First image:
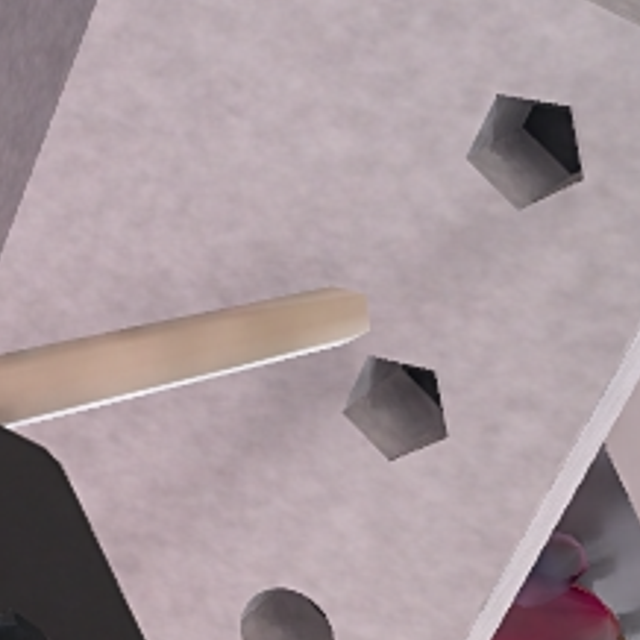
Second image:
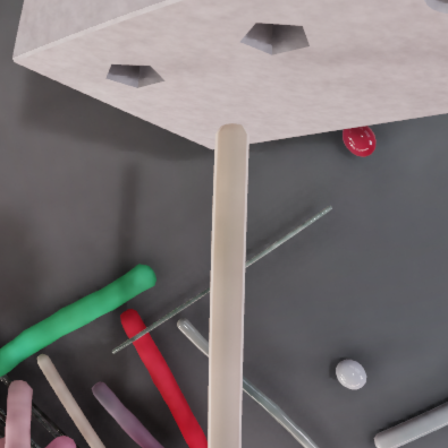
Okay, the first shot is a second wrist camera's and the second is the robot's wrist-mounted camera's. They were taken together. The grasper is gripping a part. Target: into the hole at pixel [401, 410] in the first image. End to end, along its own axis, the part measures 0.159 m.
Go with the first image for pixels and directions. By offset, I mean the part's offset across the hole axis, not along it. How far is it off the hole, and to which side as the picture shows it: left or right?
1.3 mm to the left
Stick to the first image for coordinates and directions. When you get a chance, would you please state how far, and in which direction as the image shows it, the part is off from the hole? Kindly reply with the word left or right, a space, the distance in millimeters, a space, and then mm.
left 1.3 mm
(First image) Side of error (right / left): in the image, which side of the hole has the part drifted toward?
Left
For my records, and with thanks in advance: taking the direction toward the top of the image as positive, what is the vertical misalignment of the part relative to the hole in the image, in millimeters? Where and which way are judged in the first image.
+10.4 mm
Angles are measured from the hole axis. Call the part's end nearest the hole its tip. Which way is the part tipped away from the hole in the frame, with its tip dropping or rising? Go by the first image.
dropping
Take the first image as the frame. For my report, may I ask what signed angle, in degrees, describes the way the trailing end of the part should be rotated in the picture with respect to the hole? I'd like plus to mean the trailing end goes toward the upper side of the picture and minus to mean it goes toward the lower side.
-7.6°
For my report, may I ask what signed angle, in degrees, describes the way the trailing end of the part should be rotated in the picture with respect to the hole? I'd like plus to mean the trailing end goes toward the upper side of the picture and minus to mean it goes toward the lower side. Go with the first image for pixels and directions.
-7.6°
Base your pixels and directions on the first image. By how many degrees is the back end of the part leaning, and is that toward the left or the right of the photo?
5.1°, toward the left.
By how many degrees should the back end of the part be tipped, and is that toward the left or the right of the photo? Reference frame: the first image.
5.1°, toward the right.
